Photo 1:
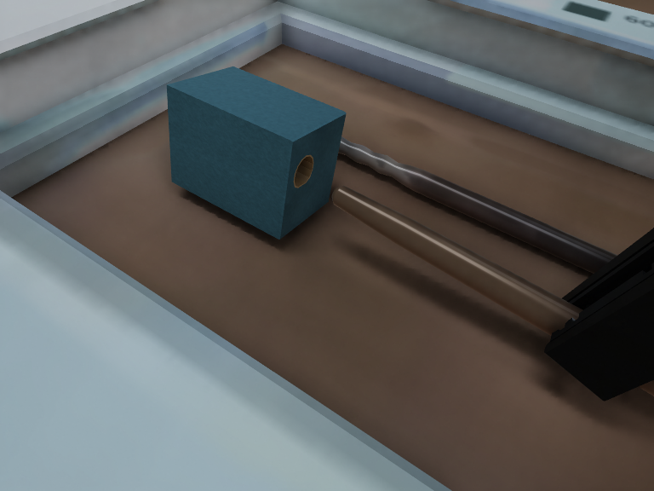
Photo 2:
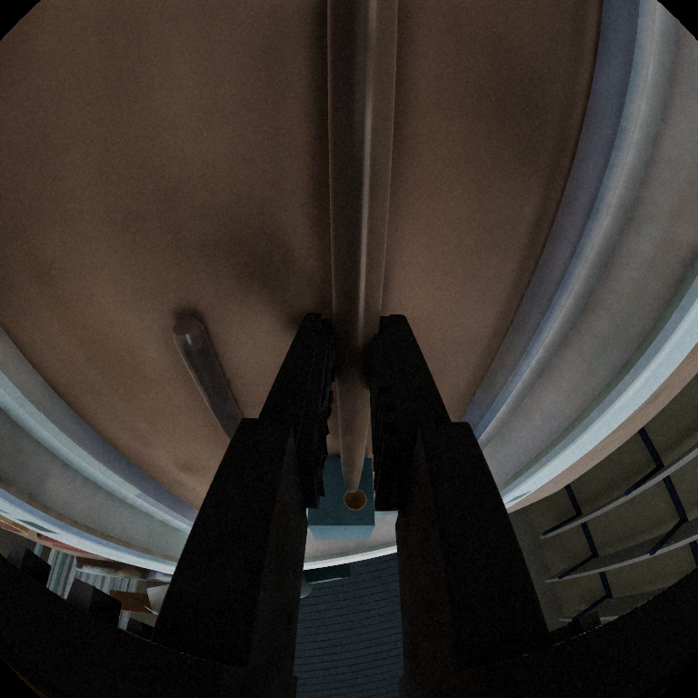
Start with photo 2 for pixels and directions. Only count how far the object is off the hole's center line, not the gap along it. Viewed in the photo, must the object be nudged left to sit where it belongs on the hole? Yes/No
No

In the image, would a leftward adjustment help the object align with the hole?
No

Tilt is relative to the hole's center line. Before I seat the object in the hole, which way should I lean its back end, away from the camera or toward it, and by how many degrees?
Toward the camera, by 5 degrees.

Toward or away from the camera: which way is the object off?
Away from the camera

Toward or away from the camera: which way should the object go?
Toward the camera

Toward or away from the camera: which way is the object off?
Away from the camera
